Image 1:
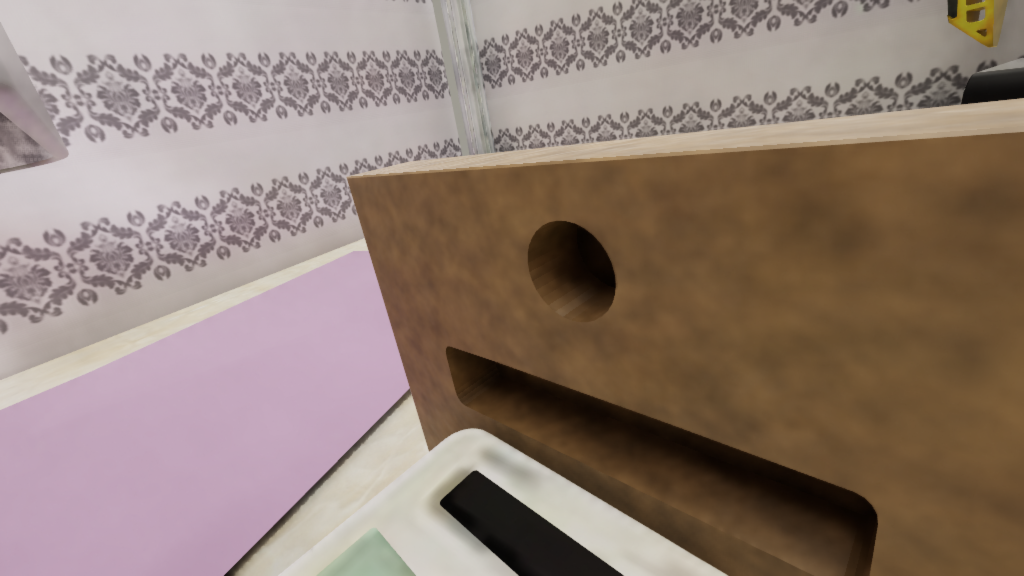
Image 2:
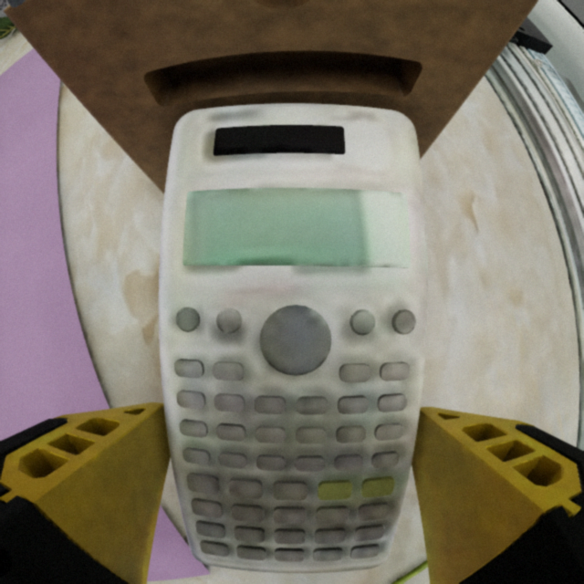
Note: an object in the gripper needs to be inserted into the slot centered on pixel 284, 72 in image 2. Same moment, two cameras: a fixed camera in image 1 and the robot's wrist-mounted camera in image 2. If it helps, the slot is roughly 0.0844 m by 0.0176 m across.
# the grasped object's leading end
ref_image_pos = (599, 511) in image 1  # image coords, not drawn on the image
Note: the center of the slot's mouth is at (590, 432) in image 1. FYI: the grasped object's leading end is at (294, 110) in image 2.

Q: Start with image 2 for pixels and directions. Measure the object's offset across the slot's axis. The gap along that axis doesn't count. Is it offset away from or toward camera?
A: Away
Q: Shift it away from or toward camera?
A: Toward
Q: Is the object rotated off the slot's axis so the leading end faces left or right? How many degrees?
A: right, 4°
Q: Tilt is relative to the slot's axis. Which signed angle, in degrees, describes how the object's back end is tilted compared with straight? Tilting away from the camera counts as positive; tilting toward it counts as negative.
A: +6°
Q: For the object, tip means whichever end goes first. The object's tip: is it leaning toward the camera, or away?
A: toward
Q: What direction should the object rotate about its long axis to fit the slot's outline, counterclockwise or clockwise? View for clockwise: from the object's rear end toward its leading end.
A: clockwise
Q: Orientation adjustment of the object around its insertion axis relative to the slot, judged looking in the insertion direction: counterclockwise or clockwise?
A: clockwise
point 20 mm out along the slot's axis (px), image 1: (519, 504)
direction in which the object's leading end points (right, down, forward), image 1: [0.70, -0.46, 0.55]
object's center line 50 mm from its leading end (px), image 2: (293, 257)
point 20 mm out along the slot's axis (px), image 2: (287, 119)
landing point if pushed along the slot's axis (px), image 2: (293, 102)
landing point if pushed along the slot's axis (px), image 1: (611, 497)
